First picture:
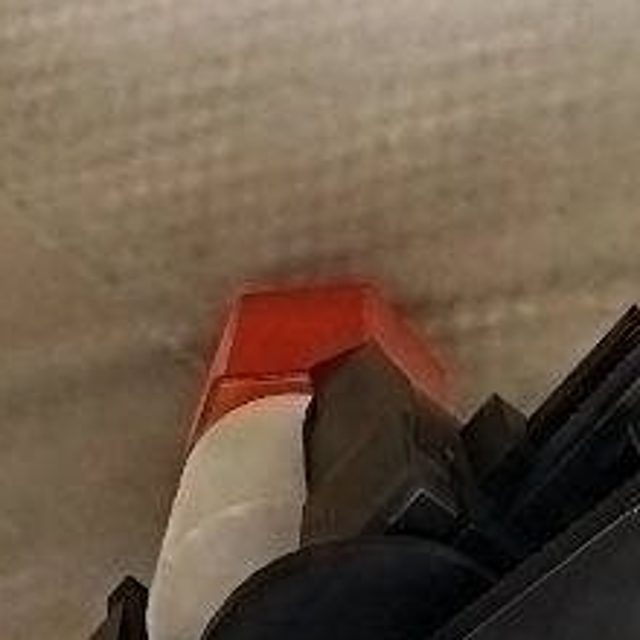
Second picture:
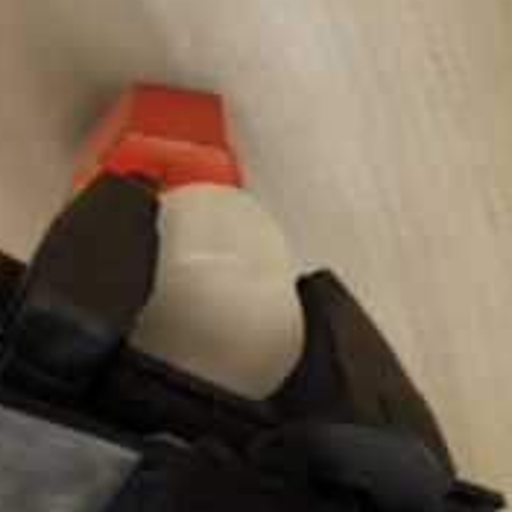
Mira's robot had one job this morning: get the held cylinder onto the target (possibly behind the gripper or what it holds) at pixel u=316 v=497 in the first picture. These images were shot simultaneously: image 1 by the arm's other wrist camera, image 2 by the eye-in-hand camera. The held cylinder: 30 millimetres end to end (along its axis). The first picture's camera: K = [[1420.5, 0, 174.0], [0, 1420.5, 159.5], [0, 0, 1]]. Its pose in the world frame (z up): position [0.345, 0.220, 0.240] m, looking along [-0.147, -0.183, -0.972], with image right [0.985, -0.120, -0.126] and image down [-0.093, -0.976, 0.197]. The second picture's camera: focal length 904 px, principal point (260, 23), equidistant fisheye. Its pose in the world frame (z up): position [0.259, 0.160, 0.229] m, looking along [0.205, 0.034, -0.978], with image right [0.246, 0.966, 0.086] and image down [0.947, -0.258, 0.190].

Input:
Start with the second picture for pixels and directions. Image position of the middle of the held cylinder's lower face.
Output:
(204, 255)
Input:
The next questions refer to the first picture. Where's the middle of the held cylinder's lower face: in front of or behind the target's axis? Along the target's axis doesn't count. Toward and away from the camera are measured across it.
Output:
in front
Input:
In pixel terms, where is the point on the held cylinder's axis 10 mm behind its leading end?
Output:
(295, 543)
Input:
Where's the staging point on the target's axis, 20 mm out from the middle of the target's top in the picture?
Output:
(312, 565)
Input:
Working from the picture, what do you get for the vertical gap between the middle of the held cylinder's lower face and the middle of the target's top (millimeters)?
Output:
21.9
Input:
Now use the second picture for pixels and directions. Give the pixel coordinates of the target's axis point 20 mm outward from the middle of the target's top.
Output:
(159, 266)
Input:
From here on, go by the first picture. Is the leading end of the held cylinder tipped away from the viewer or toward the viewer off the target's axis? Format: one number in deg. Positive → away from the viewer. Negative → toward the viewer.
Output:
0
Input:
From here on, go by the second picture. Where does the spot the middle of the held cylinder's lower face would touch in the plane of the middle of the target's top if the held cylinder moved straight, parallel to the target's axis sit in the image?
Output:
(201, 210)
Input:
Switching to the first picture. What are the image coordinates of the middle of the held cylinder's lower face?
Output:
(298, 505)
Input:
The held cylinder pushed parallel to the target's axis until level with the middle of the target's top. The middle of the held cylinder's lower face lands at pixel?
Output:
(304, 436)
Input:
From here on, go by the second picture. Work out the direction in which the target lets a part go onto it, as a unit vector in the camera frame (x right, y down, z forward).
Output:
[-0.09, -0.19, 0.98]
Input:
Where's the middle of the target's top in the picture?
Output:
(161, 224)
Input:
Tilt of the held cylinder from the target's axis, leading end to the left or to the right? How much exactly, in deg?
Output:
0°
